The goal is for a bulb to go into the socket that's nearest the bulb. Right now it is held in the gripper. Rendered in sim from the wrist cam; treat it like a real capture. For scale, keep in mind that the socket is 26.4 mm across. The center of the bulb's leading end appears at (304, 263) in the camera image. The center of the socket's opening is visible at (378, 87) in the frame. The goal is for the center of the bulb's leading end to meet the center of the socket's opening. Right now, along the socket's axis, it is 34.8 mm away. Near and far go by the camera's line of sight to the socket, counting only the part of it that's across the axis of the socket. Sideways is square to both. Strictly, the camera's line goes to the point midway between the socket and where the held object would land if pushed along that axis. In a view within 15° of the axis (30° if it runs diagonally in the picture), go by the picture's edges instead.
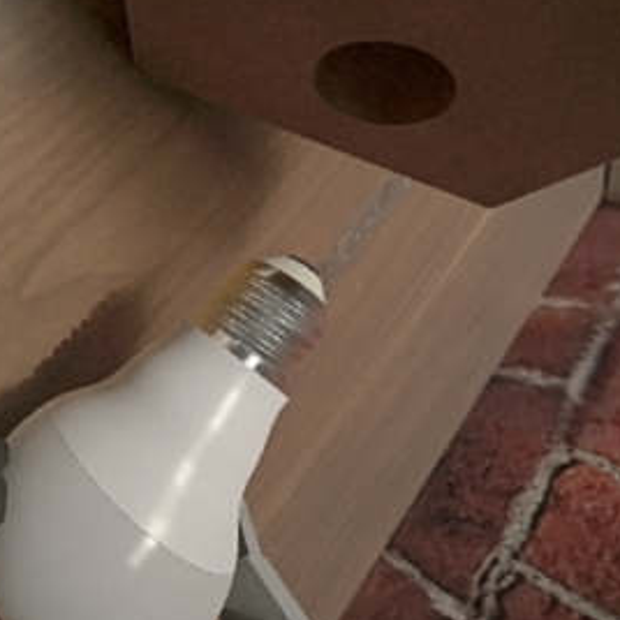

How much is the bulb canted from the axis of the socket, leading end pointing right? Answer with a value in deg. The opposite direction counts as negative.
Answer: 11
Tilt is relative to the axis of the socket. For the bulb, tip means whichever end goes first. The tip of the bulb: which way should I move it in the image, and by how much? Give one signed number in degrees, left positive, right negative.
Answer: 11°
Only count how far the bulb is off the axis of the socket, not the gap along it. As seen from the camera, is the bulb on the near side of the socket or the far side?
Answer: far
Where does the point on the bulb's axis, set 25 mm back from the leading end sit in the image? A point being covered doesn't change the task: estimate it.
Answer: (239, 346)
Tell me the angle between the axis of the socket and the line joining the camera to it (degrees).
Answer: 56°
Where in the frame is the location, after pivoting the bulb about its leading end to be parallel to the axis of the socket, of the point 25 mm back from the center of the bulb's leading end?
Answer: (258, 358)
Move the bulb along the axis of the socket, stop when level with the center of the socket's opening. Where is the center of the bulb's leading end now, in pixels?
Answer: (366, 135)
